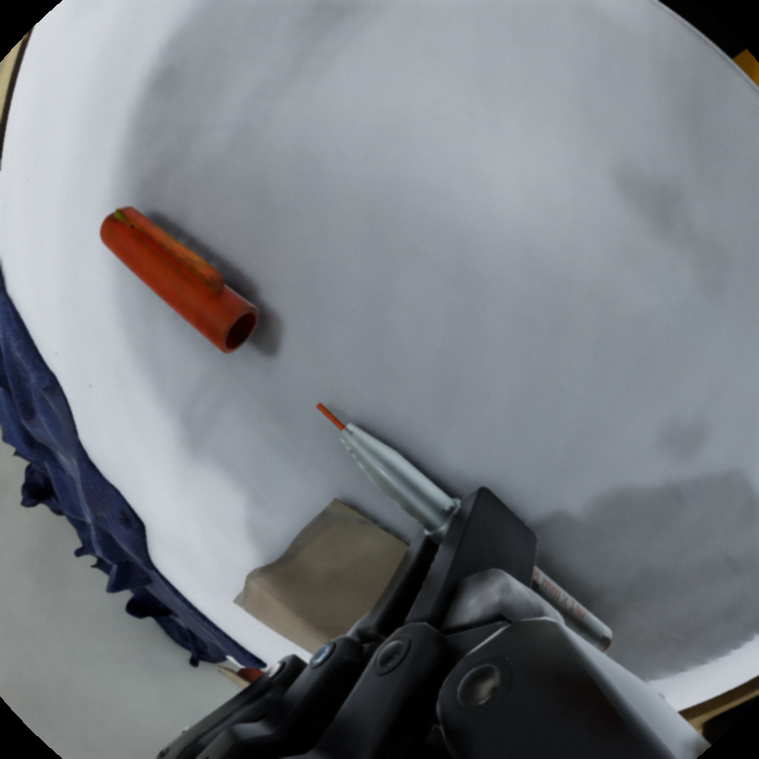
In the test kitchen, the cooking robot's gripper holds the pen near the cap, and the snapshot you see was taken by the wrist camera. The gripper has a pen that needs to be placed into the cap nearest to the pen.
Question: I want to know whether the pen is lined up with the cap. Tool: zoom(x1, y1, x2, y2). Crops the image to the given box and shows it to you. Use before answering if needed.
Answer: zoom(160, 280, 450, 570)
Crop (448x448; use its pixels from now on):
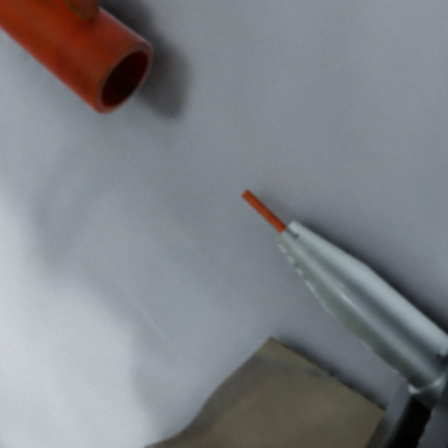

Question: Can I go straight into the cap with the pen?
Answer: No. Swing the pen's tail end 7° toward the top of the picture, pivoting on its leading end. Move the pen 2.5 mm toward the top of the picture and 7.1 mm to the near side. Then slide it straight in.

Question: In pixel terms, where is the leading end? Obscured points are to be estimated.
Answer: [244, 192]

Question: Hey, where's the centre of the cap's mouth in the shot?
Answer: [124, 79]

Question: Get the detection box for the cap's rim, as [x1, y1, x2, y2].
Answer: [100, 50, 147, 107]

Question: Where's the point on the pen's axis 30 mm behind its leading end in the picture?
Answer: [396, 331]

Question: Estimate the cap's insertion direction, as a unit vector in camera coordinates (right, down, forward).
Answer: [-0.81, -0.58, 0.05]

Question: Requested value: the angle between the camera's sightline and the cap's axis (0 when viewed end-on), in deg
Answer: 63°

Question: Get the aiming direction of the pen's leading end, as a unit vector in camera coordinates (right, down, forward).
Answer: [-0.73, -0.67, 0.07]

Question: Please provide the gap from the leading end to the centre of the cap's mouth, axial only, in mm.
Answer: 22.7 mm

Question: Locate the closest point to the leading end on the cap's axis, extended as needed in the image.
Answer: [248, 173]

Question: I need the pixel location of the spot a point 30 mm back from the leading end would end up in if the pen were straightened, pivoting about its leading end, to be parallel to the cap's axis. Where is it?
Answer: [411, 311]

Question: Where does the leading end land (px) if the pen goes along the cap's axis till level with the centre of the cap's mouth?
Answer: [130, 105]
